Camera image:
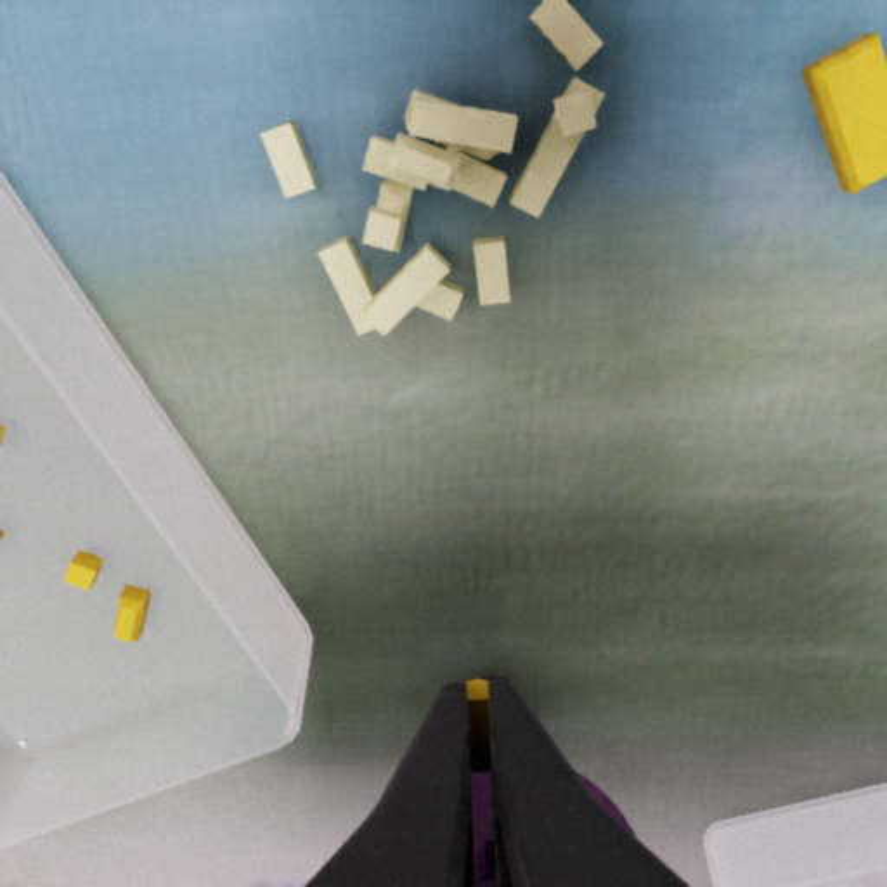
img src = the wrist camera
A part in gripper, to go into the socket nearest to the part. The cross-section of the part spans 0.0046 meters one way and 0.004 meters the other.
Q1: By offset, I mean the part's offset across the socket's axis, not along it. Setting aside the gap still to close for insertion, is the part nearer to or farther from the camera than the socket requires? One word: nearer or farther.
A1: farther
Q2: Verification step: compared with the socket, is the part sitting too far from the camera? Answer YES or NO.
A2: YES
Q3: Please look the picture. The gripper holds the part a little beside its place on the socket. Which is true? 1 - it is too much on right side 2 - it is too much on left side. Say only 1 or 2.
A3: 2
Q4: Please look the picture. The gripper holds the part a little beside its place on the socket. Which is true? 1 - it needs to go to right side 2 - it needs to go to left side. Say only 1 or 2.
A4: 1
